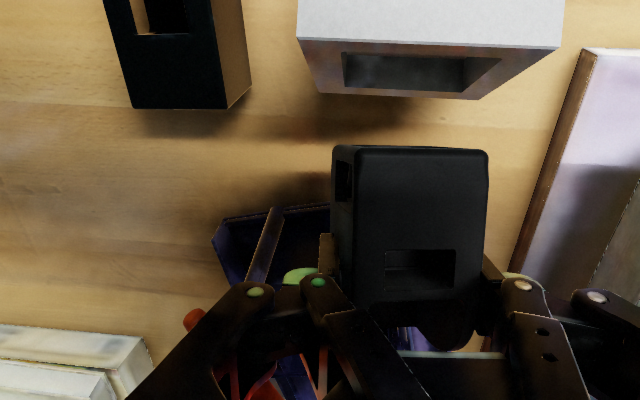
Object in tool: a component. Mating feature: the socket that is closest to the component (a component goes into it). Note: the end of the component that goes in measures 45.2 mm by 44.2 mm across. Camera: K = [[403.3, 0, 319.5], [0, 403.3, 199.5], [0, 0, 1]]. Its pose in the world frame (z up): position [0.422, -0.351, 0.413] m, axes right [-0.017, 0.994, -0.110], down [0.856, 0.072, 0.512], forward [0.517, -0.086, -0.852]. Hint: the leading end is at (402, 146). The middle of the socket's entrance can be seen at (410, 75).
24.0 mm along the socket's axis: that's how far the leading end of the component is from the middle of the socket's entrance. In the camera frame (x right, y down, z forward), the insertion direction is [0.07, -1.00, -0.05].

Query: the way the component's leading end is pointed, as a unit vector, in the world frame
[-0.93, -0.04, -0.38]

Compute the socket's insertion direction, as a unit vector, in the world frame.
[-0.88, 0.00, -0.47]

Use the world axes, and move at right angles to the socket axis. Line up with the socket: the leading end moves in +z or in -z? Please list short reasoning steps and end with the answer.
Move right ≈ 0.8 mm, along [-0.05, 0.99, 0.10]
Move away from the camera ≈ -7.0 mm, along [0.47, 0.11, -0.88]
z: 0.8 × 0.1 + -7.0 × -0.88 = 6.2 mm
=> +z

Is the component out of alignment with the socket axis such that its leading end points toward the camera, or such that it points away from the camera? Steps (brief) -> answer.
Leading end at (402, 146)
50 mm back along its center line: (395, 277)
If it were straight, that would be at (391, 281)
The difference has a component of 3.3 px away from the camera
At about 0.62 px/mm, that's 3.3 / 0.62 = 5.3 mm
Its back end leans asin(5.3 / 50) = 6° that way, so its leading end points toward the camera
=> Toward

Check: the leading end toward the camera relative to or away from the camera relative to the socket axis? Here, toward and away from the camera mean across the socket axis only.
Away

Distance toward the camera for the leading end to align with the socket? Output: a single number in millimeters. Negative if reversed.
7.0

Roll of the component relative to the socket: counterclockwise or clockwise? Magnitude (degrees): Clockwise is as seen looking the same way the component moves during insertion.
Clockwise, 13°

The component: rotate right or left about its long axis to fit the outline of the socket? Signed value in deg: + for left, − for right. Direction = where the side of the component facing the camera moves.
13

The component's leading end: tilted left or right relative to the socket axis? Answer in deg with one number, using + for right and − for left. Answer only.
-1

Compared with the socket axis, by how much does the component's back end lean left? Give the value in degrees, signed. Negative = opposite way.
-1

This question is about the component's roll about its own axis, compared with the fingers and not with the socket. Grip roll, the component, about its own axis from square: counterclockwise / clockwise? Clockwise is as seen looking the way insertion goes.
Clockwise

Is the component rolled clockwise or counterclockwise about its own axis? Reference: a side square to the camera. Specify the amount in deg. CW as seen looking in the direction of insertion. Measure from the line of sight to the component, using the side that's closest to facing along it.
Clockwise, 20°

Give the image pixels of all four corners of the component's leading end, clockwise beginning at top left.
(332, 144), (434, 145), (491, 149), (357, 147)

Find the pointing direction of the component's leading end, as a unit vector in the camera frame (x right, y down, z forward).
[0.02, -0.99, -0.16]

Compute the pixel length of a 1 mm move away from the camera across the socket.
0.8

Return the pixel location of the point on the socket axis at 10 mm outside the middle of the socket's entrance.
(407, 104)

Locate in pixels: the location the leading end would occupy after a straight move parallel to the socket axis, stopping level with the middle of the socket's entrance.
(407, 80)
